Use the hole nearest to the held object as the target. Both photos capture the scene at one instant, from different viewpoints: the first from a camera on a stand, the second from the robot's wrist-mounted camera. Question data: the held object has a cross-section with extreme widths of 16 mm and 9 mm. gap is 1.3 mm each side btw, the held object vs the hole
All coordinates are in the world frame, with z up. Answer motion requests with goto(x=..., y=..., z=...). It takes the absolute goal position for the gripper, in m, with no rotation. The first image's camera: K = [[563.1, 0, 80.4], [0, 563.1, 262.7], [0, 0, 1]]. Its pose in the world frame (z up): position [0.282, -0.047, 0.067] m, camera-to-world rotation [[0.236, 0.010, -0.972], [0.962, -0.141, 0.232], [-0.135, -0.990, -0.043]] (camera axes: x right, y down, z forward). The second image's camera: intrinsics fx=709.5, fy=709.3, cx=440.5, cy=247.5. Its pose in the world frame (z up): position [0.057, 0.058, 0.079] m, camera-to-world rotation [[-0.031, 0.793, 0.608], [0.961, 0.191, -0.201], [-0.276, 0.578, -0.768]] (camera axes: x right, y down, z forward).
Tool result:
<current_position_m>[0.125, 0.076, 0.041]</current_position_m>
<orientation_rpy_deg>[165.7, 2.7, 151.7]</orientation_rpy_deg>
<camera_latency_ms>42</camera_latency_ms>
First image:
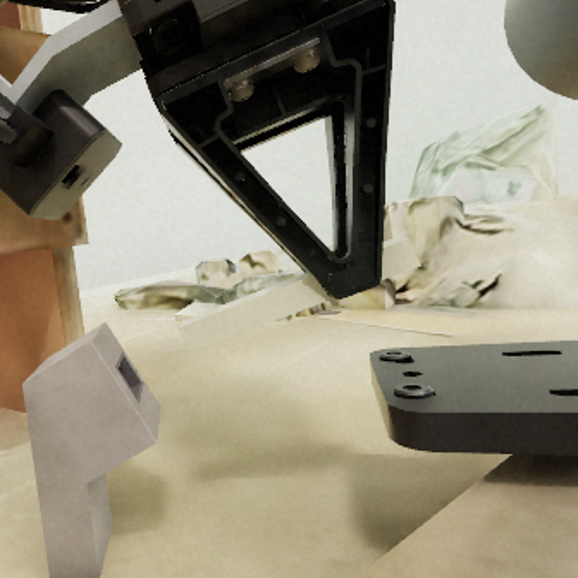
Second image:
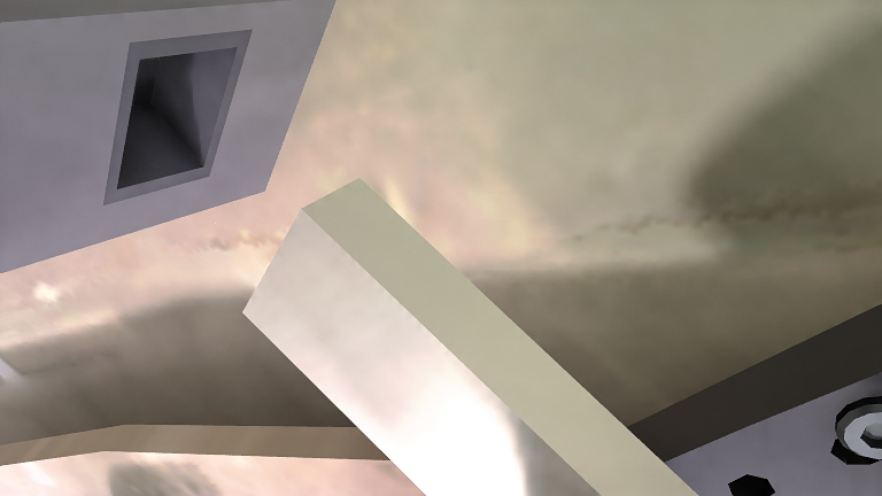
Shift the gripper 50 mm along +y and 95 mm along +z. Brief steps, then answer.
Now at [0.125, 0.076, 0.041]
Move by [0.000, 0.050, 0.095]
x: 0.125 + 0.000 = 0.125
y: 0.076 + 0.050 = 0.126
z: 0.041 + 0.095 = 0.136
Final answer: goto(x=0.125, y=0.126, z=0.136)
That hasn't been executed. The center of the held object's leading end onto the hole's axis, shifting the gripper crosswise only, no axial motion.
goto(x=0.129, y=0.075, z=0.040)
